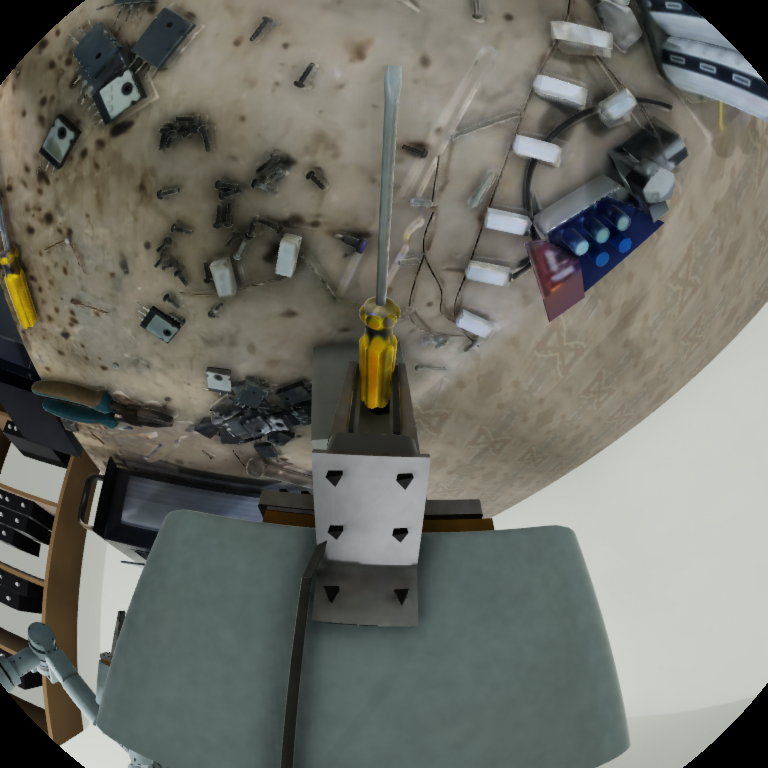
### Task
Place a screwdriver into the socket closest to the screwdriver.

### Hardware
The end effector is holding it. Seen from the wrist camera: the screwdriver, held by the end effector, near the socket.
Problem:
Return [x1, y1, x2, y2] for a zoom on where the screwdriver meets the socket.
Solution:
[290, 310, 440, 460]
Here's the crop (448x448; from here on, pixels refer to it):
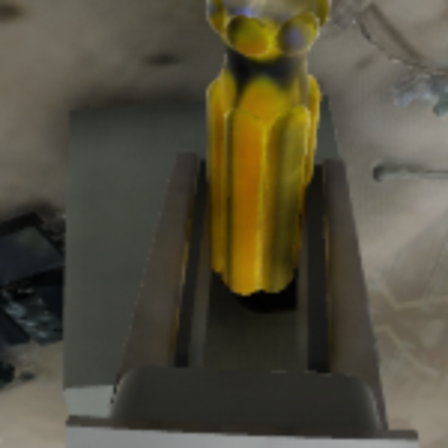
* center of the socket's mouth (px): (273, 269)
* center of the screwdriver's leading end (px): (254, 265)
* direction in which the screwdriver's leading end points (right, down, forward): [-0.05, 0.63, 0.77]
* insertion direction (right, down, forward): [-0.03, 0.62, 0.78]
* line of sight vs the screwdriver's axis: 36.8°
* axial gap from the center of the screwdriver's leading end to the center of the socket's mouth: 9 mm
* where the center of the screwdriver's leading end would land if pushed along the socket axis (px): (254, 291)
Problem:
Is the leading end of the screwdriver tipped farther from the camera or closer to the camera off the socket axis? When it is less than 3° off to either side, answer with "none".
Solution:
none
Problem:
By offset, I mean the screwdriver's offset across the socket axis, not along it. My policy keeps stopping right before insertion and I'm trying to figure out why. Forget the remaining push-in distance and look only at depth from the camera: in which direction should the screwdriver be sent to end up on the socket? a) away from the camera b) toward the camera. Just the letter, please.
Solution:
a
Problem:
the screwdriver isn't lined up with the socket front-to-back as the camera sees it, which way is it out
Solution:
forward, toward the camera
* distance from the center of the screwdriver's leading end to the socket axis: 7 mm
